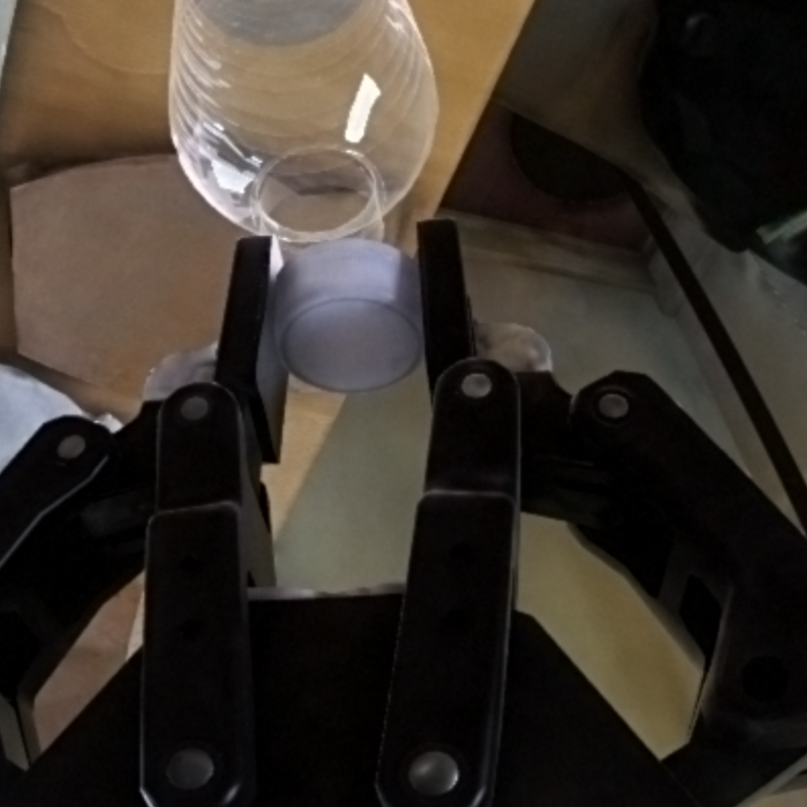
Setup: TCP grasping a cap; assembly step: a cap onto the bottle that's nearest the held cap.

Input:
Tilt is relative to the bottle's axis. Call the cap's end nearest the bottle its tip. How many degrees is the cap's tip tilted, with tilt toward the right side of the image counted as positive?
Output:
7.6°
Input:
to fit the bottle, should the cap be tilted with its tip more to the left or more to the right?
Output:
left
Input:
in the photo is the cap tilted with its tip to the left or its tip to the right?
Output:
right
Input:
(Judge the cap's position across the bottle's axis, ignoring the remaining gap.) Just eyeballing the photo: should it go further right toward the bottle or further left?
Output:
It should go further left.
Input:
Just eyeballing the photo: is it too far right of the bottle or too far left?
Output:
It's too far right.
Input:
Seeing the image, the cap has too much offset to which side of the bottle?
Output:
The right
